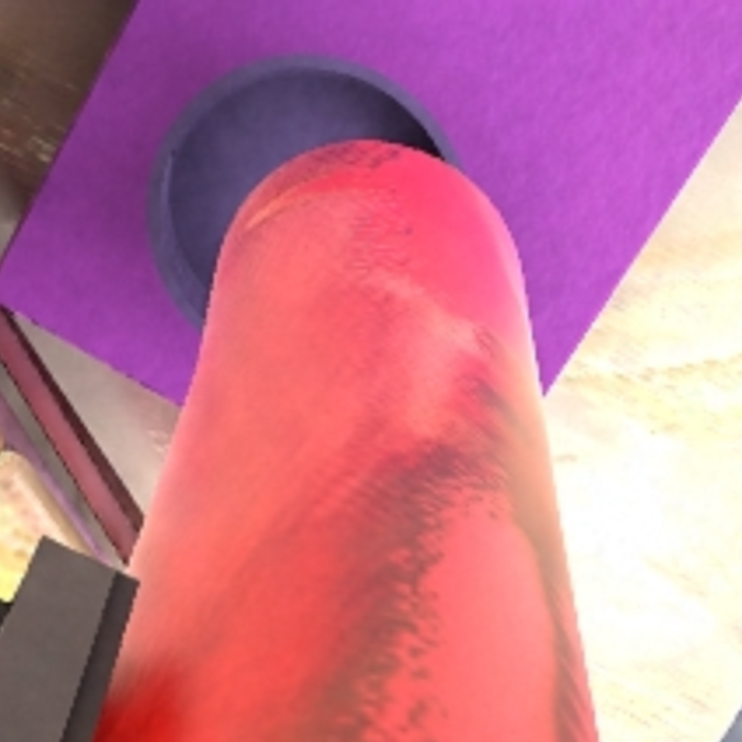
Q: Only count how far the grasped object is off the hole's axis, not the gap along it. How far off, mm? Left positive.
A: -8.6 mm

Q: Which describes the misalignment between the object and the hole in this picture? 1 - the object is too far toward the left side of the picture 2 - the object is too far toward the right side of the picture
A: 2

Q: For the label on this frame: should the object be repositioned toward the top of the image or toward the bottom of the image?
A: Top

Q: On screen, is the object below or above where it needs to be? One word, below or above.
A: below

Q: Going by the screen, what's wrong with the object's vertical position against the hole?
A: It's low
